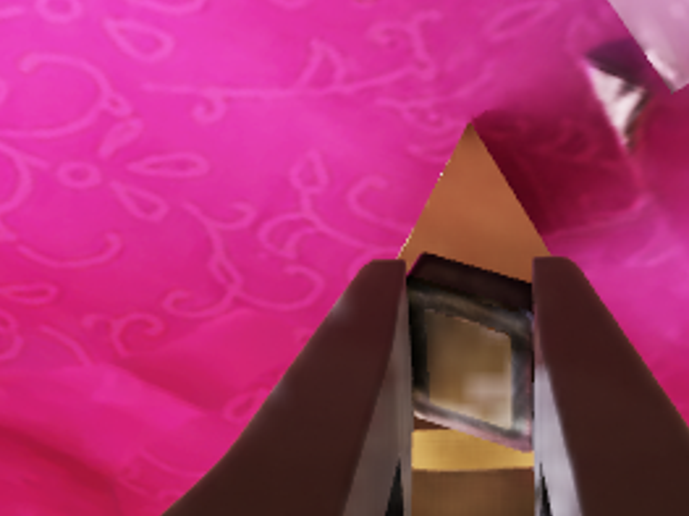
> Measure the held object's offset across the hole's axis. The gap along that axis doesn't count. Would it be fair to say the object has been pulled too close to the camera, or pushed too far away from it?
pushed
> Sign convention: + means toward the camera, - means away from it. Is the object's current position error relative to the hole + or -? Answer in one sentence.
The error is -.
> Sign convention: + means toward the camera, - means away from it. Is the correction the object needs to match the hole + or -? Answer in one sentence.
The correction is +.
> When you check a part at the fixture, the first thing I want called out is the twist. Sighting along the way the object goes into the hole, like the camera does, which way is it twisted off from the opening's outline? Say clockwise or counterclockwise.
clockwise
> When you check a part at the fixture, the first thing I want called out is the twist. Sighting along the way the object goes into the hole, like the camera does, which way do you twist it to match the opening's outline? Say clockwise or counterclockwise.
counterclockwise
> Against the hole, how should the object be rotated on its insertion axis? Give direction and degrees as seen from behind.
Anticlockwise 25°
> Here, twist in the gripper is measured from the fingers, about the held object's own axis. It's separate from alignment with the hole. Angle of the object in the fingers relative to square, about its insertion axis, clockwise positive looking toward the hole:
+23°
